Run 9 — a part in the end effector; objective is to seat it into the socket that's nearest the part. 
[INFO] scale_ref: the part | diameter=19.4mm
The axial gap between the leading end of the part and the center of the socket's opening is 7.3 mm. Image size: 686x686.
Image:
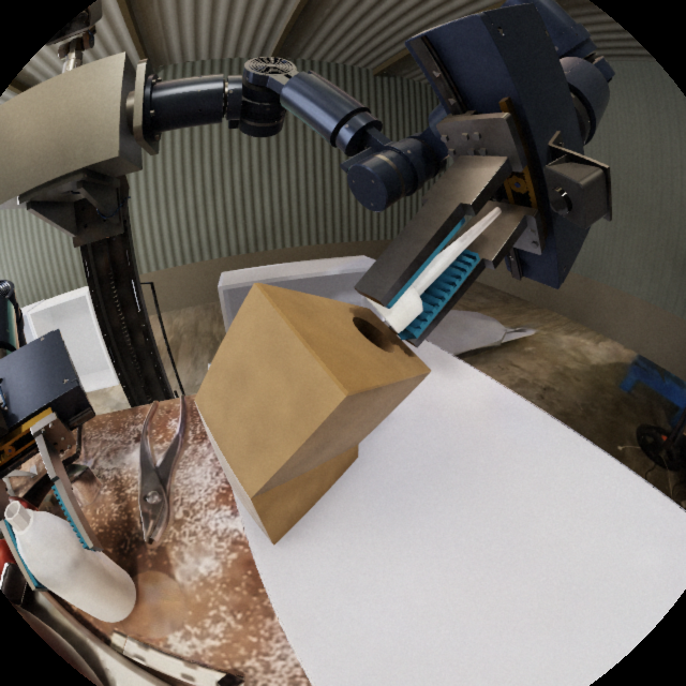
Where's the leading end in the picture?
(382, 315)
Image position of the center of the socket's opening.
(374, 334)
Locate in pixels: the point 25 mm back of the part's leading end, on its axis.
(428, 274)
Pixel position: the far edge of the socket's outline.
(378, 329)
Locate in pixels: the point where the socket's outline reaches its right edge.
(394, 351)
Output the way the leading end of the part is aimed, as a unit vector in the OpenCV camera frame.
[-0.74, 0.66, 0.13]
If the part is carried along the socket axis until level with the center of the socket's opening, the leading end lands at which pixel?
(371, 329)
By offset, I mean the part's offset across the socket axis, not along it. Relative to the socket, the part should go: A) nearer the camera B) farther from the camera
A
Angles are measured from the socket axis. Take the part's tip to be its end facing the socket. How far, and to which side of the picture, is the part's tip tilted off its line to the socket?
9° to the left
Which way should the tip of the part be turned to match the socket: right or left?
Right
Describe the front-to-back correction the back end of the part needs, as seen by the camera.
Leaning toward the camera
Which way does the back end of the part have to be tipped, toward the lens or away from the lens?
Toward the lens
